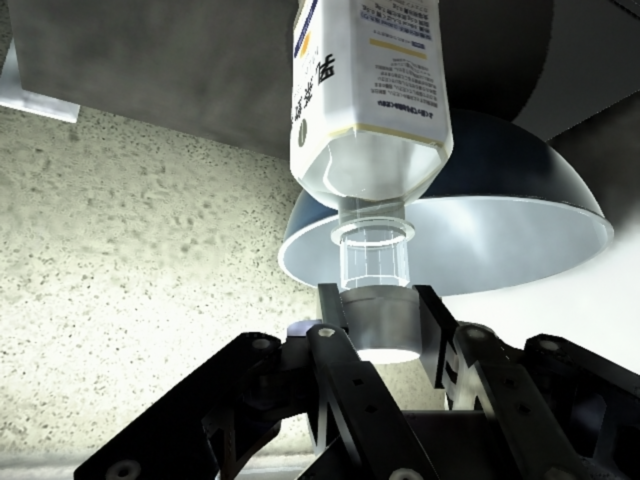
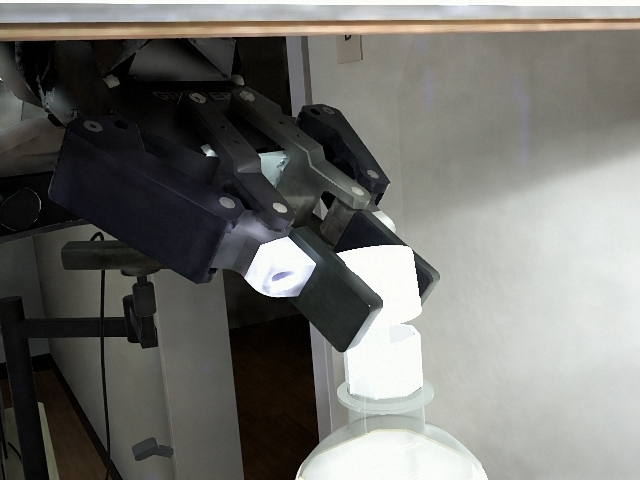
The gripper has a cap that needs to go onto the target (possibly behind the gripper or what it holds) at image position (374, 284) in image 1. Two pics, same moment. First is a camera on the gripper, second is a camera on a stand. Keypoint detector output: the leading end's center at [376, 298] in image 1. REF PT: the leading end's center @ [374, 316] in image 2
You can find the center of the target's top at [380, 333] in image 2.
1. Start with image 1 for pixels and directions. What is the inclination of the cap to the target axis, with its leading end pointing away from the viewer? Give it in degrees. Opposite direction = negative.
4.7

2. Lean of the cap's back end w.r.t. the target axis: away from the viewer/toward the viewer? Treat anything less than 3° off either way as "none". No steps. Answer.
Toward

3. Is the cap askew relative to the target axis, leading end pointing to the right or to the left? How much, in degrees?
0.9° left

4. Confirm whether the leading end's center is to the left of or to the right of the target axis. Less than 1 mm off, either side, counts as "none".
none

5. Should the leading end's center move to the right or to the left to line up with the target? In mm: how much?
0.4 mm left
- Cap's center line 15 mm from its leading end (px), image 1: [378, 338]
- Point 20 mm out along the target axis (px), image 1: [376, 337]
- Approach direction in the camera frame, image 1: [0.00, -0.94, 0.35]
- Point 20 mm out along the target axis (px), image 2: [376, 275]
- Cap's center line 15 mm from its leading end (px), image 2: [368, 272]
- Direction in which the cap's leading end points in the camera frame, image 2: [0.14, 0.98, 0.13]
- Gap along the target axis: 5.7 mm
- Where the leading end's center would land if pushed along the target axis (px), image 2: [375, 332]
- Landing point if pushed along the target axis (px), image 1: [375, 283]
